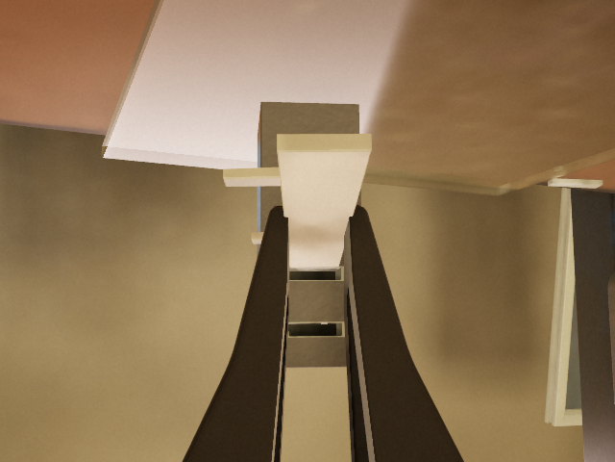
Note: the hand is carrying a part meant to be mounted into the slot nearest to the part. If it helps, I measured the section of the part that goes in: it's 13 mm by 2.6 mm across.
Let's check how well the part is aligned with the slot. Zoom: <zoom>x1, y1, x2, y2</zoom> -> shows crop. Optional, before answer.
<zoom>260, 190, 370, 300</zoom>
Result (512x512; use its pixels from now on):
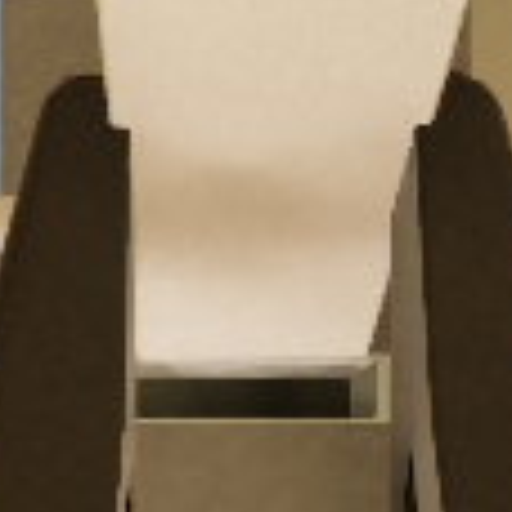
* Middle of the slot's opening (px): (254, 388)
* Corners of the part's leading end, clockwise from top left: (134, 314), (367, 312), (368, 357), (134, 360)
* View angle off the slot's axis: 8 degrees
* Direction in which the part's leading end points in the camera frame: [0.00, 0.24, 0.97]

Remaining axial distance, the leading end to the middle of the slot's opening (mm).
Unclear from nearly end-on: probably 0 to 8 mm. A look from the side would help.
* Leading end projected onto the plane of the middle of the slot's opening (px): (248, 338)

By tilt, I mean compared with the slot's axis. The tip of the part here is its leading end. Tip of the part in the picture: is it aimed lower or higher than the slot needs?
lower

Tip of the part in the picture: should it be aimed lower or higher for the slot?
higher

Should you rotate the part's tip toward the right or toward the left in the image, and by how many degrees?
Toward the left, 6°

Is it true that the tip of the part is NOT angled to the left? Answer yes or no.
yes

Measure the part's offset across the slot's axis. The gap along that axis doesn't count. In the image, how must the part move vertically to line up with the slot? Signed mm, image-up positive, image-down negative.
-2.8 mm

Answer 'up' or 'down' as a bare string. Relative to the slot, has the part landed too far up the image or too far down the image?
up
